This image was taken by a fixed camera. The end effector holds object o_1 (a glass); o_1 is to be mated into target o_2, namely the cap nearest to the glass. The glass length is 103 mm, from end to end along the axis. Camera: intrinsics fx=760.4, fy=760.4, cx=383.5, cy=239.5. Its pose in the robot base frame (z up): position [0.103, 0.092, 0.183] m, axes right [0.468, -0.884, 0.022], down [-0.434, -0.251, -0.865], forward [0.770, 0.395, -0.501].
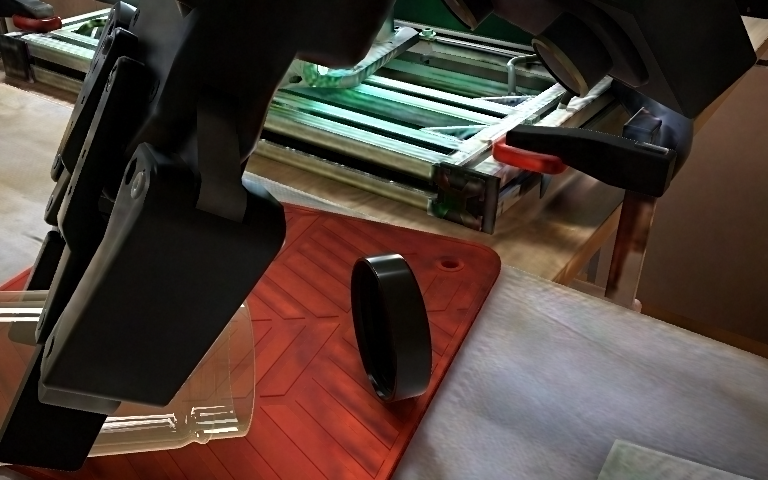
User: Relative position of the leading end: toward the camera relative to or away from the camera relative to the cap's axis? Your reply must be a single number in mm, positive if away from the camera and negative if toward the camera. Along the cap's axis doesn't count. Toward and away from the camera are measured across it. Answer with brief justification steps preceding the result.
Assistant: Leading end at [240, 362], cap at [371, 329]
Gap along the axis ≈ 45.2 mm
Pushed straight in, it lands at [377, 335]
Its miss has a component of 4.5 px toward the camera
Scale that way ≈ 0.78 px/mm
Offset = 4.5 / 0.78 = 5.8 mm
So: -5.8
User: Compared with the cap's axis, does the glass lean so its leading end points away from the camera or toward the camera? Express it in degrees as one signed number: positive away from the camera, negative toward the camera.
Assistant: 6
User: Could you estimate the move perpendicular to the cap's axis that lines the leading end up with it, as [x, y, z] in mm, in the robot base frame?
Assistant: [4.0, 4.3, -1.9]
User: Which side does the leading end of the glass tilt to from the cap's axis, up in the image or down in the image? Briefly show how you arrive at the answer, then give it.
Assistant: Leading end at [240, 362]
50 mm back along its center line: [66, 372]
If it were straight, that would be at [69, 396]
The difference has a component of 23.8 px up in the image
At about 3.47 px/mm, that's 23.8 / 3.47 = 6.9 mm
Its tail end leans asin(6.9 / 50) = 8° that way, so its leading end points down in the image
So: down
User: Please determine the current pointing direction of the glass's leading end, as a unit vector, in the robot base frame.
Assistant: [0.72, -0.68, -0.17]
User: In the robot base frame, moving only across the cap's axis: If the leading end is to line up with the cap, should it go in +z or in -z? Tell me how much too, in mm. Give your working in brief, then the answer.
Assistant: Move down in the image ≈ -2.2 mm, along [-0.42, -0.46, -0.78]
Move away from the camera ≈ 5.7 mm, along [0.53, 0.57, -0.63]
z: -2.2 × -0.78 + 5.7 × -0.63 = -1.9 mm
So: -z, 1.9 mm
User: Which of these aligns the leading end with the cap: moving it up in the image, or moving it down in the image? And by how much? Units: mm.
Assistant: up, 2.2 mm
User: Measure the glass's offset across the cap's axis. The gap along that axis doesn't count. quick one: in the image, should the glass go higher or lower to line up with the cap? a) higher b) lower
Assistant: a
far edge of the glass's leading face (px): [227, 364]
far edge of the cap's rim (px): [355, 333]
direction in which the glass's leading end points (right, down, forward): [0.93, 0.00, 0.37]
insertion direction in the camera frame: [0.94, -0.15, 0.29]
